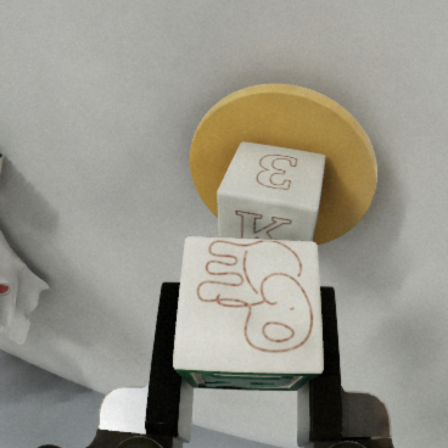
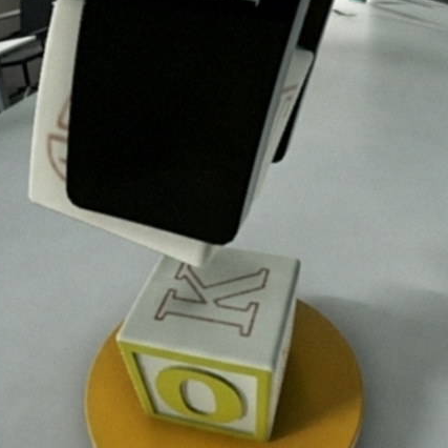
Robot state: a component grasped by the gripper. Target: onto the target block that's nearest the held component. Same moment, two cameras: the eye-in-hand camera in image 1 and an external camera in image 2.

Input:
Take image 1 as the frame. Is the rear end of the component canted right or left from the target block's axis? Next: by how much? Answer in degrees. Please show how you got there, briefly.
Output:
Leading end at (248, 265)
30 mm back along its center line: (245, 381)
If it were straight, that would be at (216, 368)
The difference has a component of 32.5 px right
At about 4.48 px/mm, that's 32.5 / 4.48 = 7.3 mm
Its rear end leans asin(7.3 / 30) = 14° that way, so its leading end points left
Answer: right, 14°

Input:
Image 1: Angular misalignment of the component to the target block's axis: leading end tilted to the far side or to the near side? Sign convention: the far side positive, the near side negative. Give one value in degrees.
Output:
-13

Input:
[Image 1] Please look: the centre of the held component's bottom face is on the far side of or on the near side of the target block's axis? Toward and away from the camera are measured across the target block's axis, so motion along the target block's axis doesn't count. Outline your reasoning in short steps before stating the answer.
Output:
Image 1: leading end at (248, 265), target block at (263, 236)
Image 2: leading end at (152, 198), target block at (214, 292)
Let g be the gap along the axis, d the offset away from image 1's camera, and s the offset to the right in image 1
s ≈ -1.8 mm
In image 1 it looks 8.1 mm out along the axis: 0.72 g + 0.69 d + 0.01 s = 8.1
In image 2 it looks 16.7 mm out along the axis: 0.71 g - 0.34 d + 0.62 s = 16.7
Solving: g = 20.5 mm, d = -9.6 mm
Answer: near side

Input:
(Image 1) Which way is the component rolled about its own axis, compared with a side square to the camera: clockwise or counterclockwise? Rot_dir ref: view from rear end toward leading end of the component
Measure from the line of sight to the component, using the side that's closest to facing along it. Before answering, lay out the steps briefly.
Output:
Across its leading end, its midline runs from (190, 262) to (306, 267)
Square to the camera, that would run from (190, 263) to (306, 266)
So it's rolled about 2° clockwise
Answer: clockwise

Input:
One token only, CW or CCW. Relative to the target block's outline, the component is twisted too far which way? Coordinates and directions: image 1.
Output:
CW
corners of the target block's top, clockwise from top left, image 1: (215, 191), (319, 209), (304, 276), (218, 259)
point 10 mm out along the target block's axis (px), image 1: (256, 260)
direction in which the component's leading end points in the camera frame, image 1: [0.03, -0.89, 0.46]
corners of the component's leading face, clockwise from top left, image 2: (24, 203), (122, 150), (257, 200), (202, 275)
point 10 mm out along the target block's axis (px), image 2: (211, 253)
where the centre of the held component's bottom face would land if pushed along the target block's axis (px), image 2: (167, 285)
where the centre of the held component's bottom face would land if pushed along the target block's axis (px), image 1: (264, 213)
